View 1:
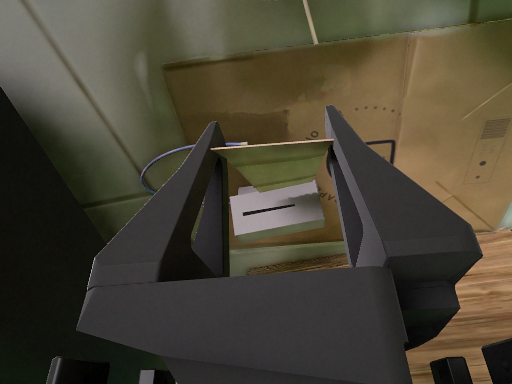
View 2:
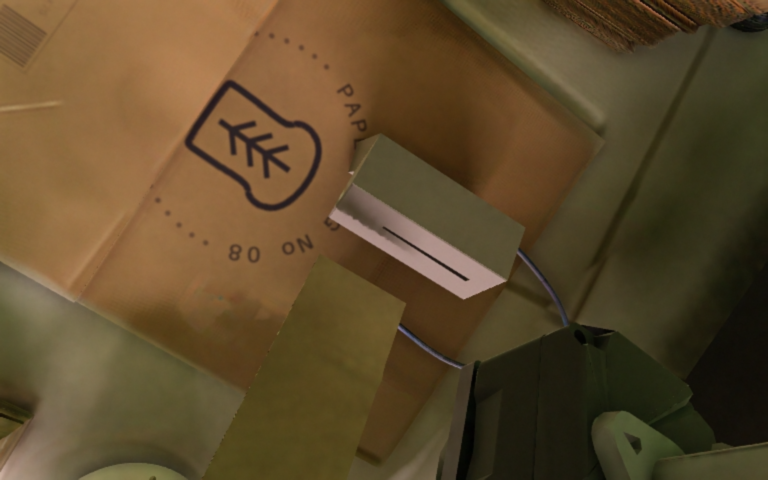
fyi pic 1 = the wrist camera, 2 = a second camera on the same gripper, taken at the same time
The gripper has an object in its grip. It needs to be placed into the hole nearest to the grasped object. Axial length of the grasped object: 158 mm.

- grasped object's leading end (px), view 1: (286, 187)
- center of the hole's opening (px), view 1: (268, 209)
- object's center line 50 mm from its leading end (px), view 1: (283, 179)
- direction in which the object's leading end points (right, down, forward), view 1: [0.12, 0.09, 0.99]
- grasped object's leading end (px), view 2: (363, 279)
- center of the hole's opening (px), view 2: (425, 254)
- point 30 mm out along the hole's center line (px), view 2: (400, 311)
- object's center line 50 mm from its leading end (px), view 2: (322, 377)
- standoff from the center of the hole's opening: 22.5 mm
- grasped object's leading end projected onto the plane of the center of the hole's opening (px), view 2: (383, 239)
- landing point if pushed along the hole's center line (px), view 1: (287, 196)

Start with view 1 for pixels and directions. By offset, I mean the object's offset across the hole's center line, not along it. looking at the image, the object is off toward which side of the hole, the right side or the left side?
the right side

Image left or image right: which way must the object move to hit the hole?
Image left

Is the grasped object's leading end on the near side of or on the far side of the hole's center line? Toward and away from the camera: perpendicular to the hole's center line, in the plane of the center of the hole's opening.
far side

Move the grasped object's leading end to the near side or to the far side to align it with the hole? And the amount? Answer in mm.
near side, 6.7 mm

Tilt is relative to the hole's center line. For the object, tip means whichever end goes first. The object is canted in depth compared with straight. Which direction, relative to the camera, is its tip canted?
Away from the camera

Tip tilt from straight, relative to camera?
15° away from the camera.

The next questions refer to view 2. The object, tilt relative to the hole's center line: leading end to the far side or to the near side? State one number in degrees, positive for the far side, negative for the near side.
15

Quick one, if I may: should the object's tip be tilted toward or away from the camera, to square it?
Toward
